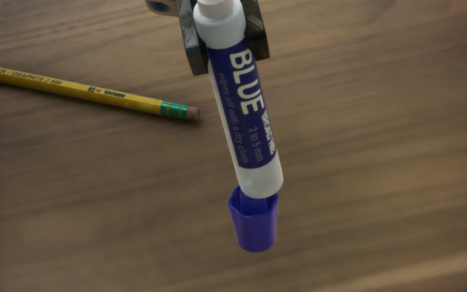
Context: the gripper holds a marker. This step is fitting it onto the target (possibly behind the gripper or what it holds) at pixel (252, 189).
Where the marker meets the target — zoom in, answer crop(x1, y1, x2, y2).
crop(190, 100, 310, 220)
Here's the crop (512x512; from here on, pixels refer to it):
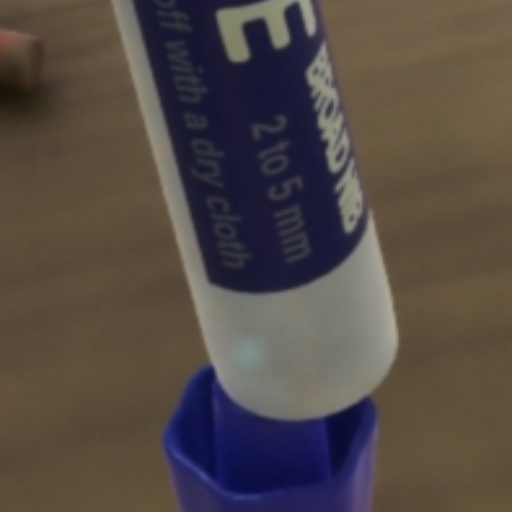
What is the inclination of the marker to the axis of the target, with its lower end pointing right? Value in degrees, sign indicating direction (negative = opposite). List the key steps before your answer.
Lower end at (306, 351)
30 mm back along its center line: (248, 125)
If it were straight, that would be at (289, 116)
The difference has a component of 42.2 px left
At about 11.38 px/mm, that's 42.2 / 11.38 = 3.7 mm
Its tail end leans asin(3.7 / 30) = 7° that way, so its lower end points right
=> 7
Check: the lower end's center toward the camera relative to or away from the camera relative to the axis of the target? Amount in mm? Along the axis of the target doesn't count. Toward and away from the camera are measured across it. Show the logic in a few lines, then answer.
Lower end at (306, 351), target at (266, 381)
Gap along the axis ≈ 2.2 mm
Pushed straight on, it lands at (307, 367)
Its miss has a component of 10.5 px away from the camera
Scale that way ≈ 7.98 px/mm
Offset = 10.5 / 7.98 = 1.3 mm
=> away, 1.3 mm
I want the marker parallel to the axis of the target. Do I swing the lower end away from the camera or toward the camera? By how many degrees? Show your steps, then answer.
If it were straight, the marker would be seen about 43° from end-on
It's seen about 43° from end-on
Its tail end leans 43 - 43 = 0°
=> 0°
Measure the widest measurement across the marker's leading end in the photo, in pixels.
187 px
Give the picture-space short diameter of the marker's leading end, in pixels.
136 px
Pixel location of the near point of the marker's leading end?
(311, 420)
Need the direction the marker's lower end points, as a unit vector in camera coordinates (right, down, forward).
[0.18, 0.68, 0.71]
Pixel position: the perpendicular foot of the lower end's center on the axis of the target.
(265, 364)
